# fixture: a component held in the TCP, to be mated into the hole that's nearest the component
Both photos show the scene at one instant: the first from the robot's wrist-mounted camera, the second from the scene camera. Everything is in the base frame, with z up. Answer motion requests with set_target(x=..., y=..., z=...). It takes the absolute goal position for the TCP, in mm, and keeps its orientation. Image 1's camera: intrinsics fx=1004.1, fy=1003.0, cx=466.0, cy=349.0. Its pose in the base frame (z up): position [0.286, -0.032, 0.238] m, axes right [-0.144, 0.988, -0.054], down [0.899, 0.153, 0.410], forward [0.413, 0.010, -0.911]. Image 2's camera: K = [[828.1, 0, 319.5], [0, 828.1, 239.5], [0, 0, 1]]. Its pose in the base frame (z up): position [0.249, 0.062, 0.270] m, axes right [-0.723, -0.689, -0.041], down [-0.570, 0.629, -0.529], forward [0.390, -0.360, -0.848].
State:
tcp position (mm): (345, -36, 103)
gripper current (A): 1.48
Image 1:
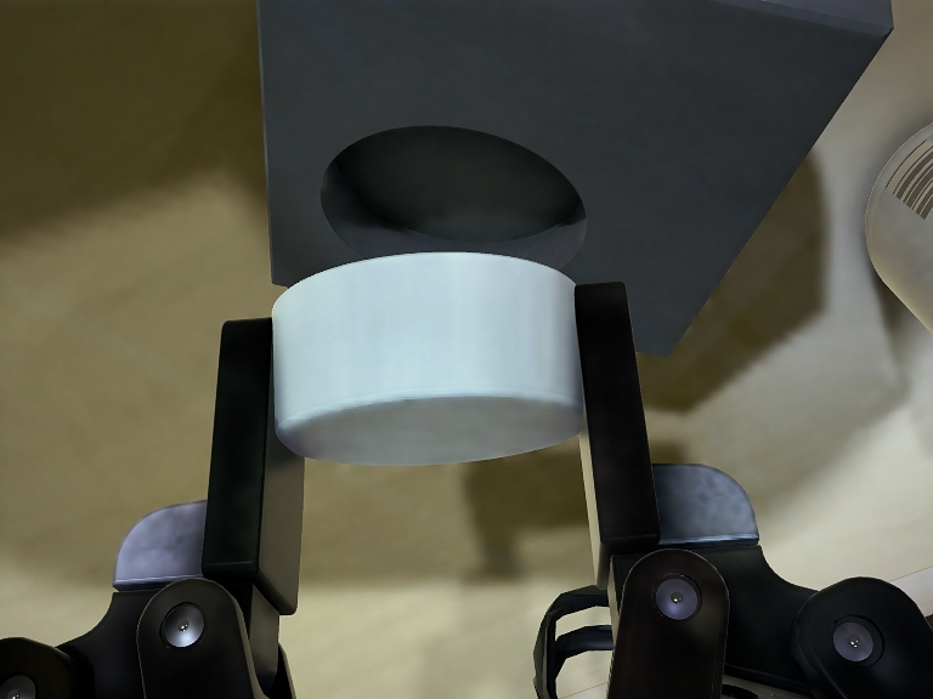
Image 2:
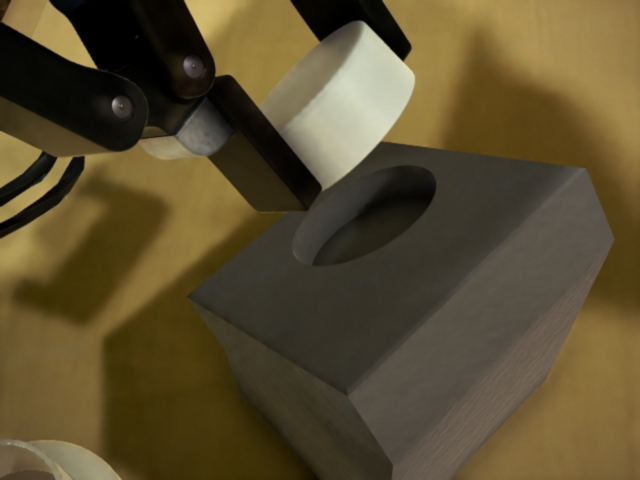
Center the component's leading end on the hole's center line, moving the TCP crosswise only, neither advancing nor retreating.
set_target(x=356, y=-35, z=95)
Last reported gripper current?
1.48 A
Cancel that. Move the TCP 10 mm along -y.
set_target(x=345, y=-46, z=103)
